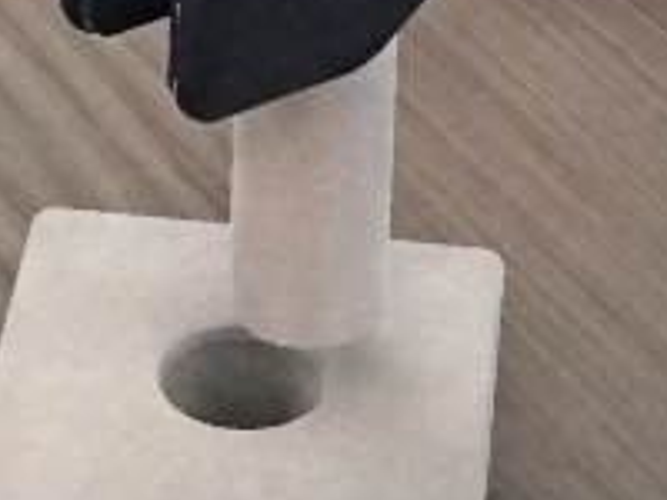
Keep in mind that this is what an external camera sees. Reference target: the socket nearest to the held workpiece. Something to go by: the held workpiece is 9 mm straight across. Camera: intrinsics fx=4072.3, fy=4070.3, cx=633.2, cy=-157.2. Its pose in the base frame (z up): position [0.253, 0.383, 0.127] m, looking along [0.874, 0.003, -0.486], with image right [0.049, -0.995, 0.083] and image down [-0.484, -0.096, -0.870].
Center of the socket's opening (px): (244, 372)
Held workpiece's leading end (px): (308, 305)
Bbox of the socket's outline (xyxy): [160, 323, 326, 423]
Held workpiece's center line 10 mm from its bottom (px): (312, 162)
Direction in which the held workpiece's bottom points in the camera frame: [-0.06, 0.86, 0.50]
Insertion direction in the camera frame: [-0.08, 0.87, 0.49]
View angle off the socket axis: 53 deg
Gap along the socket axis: 3.5 mm
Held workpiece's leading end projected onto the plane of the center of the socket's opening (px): (305, 354)
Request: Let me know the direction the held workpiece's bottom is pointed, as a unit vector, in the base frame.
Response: [0.02, -0.02, -1.00]
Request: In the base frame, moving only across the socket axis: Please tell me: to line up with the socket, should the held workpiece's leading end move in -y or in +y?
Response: +y
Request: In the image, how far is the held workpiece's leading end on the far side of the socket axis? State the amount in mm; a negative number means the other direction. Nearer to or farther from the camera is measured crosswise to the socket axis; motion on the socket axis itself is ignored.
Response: +2.0
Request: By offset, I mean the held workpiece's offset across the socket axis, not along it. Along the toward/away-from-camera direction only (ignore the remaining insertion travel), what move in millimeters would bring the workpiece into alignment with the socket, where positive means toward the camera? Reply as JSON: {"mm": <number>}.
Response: {"mm": 2.0}
